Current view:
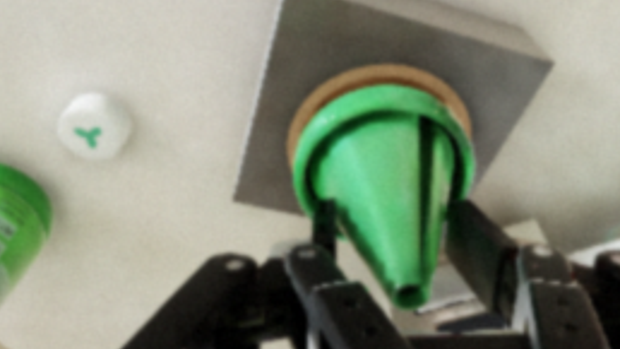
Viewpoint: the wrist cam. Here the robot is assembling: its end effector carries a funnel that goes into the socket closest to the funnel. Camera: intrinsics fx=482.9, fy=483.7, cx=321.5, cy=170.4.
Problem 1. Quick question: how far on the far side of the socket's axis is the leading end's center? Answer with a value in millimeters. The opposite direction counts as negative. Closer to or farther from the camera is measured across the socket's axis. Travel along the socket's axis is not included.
-6.2
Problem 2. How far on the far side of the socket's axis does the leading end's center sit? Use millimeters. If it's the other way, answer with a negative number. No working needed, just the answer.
-6.2
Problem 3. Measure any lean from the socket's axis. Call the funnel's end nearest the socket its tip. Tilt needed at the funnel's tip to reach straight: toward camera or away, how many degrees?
Toward, 4.0°
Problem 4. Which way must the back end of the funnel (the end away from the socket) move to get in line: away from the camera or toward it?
Away from the camera
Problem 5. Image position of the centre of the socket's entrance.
(378,149)
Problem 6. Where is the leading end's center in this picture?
(380,166)
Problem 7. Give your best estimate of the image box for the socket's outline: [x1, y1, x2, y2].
[298, 76, 459, 209]
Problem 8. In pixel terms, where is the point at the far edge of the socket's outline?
(389,207)
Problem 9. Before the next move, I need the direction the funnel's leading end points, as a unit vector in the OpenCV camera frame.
[-0.02, -0.55, 0.84]
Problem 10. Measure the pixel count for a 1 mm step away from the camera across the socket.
1.8
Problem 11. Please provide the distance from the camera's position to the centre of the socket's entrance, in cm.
21.6 cm
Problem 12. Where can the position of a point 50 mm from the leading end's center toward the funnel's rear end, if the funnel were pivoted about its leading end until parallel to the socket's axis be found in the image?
(398,259)
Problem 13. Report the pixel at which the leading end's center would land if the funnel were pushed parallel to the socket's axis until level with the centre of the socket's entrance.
(375,138)
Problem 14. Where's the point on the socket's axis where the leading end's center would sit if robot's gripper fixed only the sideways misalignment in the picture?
(384,177)
